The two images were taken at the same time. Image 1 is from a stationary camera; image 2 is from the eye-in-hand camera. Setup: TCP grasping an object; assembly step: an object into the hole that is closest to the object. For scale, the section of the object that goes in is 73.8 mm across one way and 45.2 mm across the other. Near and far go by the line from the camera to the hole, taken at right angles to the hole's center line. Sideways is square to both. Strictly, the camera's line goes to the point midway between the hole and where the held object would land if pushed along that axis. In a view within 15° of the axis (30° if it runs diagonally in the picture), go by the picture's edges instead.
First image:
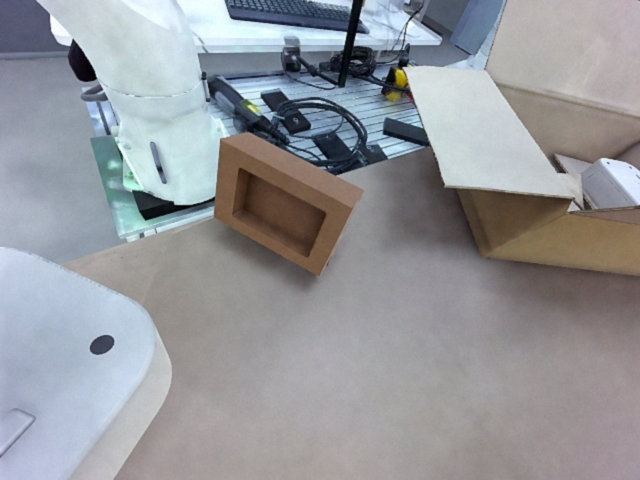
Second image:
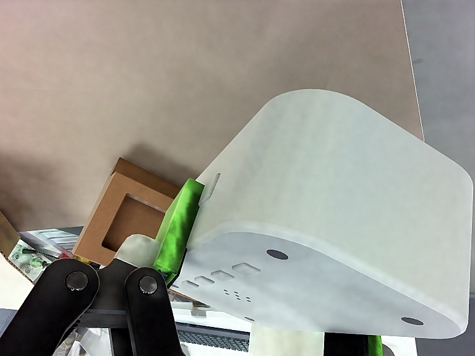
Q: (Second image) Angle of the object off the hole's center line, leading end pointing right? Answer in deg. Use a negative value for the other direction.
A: +3
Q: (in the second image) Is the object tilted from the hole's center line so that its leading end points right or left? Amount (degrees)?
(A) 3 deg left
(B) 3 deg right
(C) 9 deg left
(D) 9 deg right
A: B
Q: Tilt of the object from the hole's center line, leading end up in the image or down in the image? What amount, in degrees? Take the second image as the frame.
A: down, 12 deg
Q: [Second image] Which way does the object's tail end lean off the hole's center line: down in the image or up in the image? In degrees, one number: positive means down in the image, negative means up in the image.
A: -12
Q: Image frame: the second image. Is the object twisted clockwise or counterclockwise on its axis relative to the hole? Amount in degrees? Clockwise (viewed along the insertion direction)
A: clockwise, 3 deg
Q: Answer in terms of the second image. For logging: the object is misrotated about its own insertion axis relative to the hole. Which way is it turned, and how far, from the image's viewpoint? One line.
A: clockwise 3 degrees
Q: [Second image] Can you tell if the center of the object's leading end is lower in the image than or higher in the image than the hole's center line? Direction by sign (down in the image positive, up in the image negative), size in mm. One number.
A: +14
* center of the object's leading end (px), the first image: (103, 303)
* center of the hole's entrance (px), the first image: (275, 214)
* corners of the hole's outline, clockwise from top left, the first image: (238, 166), (327, 212), (307, 258), (231, 216)
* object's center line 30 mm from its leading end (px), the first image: (17, 383)
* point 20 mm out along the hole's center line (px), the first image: (261, 225)
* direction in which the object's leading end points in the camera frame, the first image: [0.30, -0.66, 0.69]
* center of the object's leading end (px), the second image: (217, 264)
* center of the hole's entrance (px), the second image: (155, 236)
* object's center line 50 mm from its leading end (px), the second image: (255, 251)
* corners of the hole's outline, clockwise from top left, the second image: (126, 192), (204, 228), (183, 279), (100, 245)
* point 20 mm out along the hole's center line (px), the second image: (161, 237)
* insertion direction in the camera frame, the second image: [-0.45, 0.12, 0.89]
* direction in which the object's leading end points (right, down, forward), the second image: [-0.39, 0.32, 0.86]
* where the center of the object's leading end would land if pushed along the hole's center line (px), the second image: (162, 252)
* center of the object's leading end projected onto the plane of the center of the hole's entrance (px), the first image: (266, 197)
